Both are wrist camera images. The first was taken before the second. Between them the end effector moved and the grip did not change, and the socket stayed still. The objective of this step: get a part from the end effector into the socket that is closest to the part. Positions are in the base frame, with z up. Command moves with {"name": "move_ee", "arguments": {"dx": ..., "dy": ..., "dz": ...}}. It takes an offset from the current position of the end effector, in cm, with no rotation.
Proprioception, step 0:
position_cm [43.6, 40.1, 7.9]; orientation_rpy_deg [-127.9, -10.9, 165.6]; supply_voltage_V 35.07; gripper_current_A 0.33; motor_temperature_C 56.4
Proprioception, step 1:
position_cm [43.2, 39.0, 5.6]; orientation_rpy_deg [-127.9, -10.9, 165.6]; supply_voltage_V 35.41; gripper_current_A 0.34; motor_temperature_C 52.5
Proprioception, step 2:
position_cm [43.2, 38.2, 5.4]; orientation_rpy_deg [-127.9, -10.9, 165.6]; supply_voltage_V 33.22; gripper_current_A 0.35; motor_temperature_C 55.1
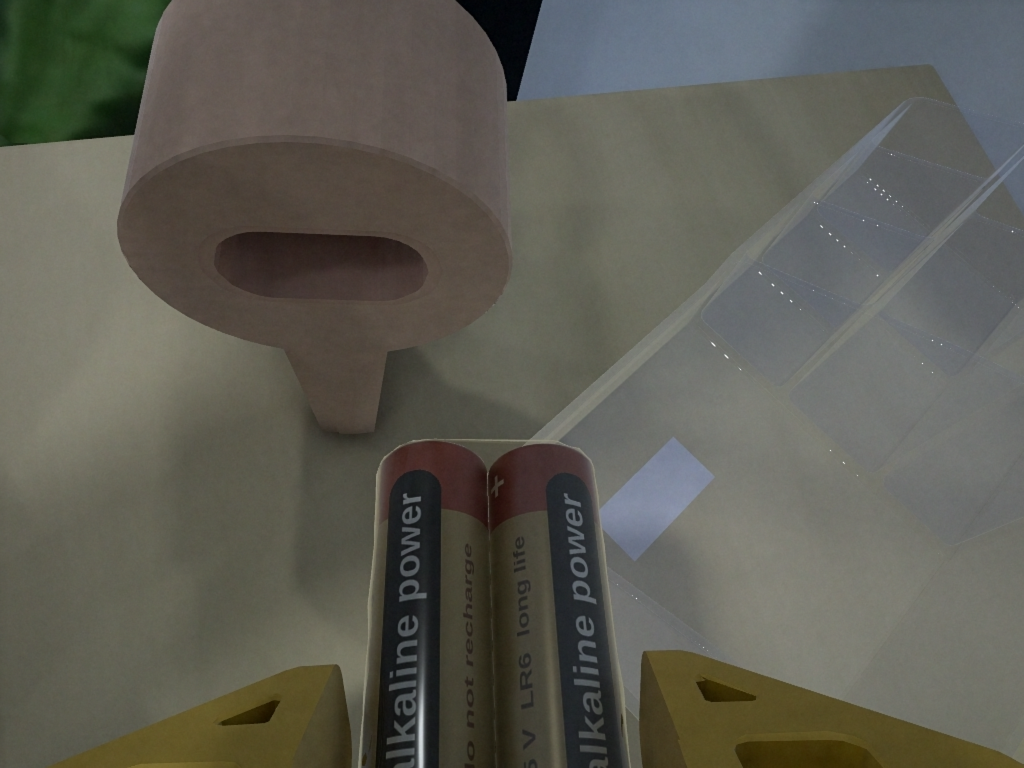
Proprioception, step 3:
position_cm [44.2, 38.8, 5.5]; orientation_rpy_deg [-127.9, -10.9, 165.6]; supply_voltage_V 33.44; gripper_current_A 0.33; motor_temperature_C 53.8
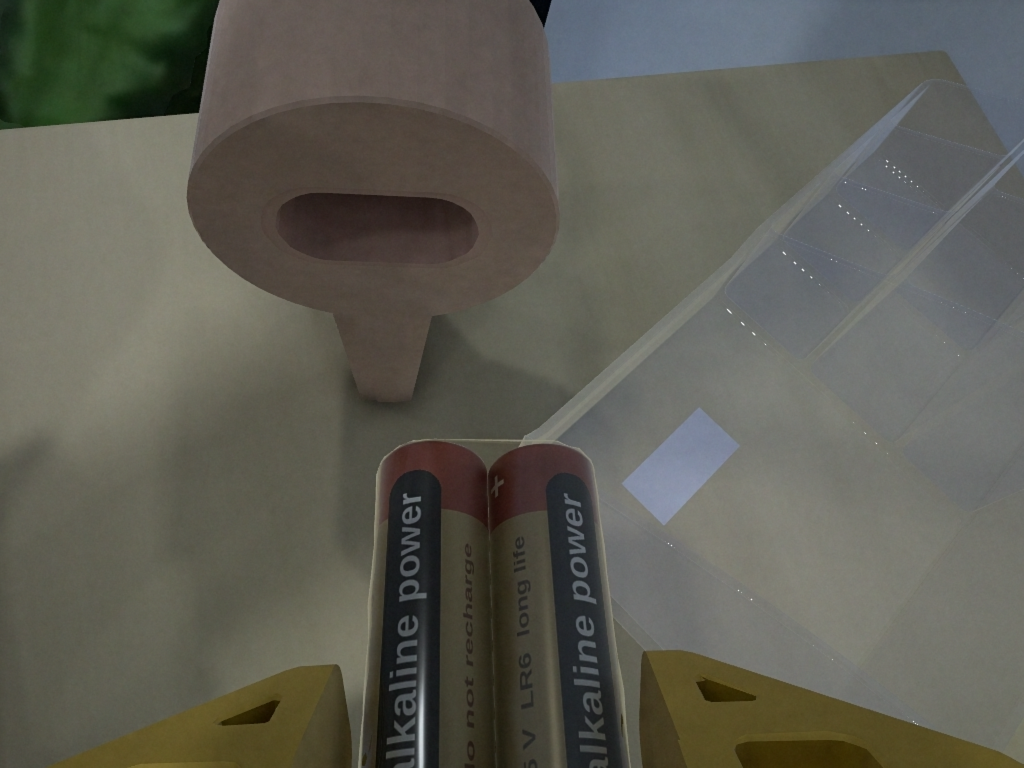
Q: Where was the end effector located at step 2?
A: [43.2, 38.2, 5.4]
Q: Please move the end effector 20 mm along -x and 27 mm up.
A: {"name": "move_ee", "arguments": {"dx": -2.0, "dy": 0.0, "dz": 2.7}}
